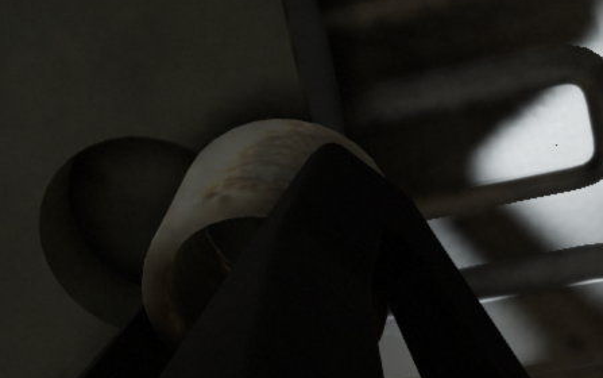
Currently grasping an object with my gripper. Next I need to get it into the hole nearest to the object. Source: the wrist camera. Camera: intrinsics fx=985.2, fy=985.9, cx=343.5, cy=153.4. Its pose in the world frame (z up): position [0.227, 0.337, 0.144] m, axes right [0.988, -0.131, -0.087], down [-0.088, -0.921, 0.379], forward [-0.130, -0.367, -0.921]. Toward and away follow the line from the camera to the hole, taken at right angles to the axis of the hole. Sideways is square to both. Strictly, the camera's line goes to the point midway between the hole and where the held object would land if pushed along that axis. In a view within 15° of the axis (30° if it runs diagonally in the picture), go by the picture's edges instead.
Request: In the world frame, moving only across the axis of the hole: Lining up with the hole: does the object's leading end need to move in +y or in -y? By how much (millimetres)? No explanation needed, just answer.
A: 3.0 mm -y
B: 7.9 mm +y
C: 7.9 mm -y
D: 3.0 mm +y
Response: A
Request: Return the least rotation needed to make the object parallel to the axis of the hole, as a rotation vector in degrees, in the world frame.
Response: [-6, 2, 0]
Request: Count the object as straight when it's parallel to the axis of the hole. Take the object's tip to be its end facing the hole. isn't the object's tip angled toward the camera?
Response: yes
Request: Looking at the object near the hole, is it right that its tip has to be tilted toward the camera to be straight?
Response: No
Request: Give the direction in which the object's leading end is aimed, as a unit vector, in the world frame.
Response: [0.04, 0.10, -0.99]
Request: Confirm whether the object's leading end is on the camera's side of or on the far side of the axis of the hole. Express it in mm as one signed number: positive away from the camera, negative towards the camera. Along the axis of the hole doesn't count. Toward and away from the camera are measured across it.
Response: -13.7
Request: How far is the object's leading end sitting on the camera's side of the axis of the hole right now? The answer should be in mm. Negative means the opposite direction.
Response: 13.7
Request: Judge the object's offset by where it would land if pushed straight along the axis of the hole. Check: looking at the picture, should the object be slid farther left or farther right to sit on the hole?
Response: Farther left
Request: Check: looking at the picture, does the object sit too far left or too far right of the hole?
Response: Too far right
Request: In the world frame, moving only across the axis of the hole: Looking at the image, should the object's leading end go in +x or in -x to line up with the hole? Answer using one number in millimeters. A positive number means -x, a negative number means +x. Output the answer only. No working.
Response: 21.0
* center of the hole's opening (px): x=148, y=240
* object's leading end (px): x=289, y=213
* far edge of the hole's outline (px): x=111, y=325
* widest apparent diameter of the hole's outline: 226 px
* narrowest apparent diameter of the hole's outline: 192 px
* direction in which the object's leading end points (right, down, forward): [0.11, -0.47, 0.88]
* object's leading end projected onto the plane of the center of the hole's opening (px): x=291, y=209
